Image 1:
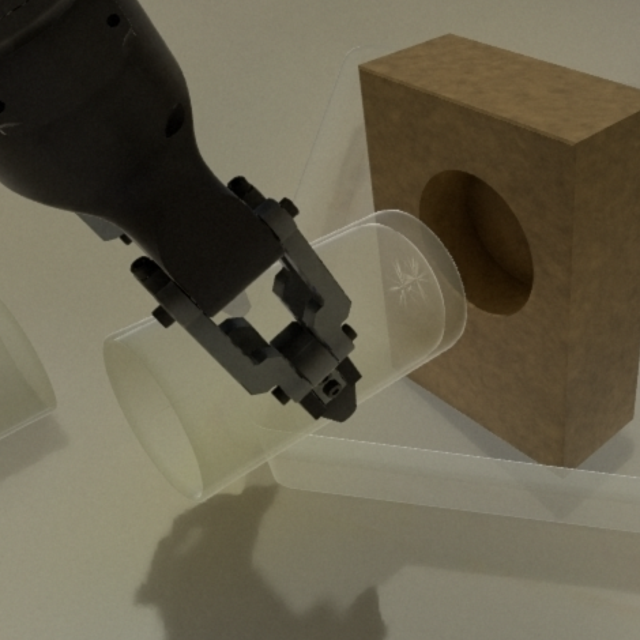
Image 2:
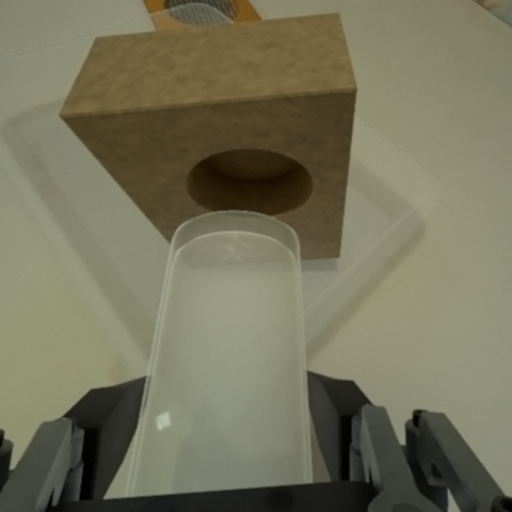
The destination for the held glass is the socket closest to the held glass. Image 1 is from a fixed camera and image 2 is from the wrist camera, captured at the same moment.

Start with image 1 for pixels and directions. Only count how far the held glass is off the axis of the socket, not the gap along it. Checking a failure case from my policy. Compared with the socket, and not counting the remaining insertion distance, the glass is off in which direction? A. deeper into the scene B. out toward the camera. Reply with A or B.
A
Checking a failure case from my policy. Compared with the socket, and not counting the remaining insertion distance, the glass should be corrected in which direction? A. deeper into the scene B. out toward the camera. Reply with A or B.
B
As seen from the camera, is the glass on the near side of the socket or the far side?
far
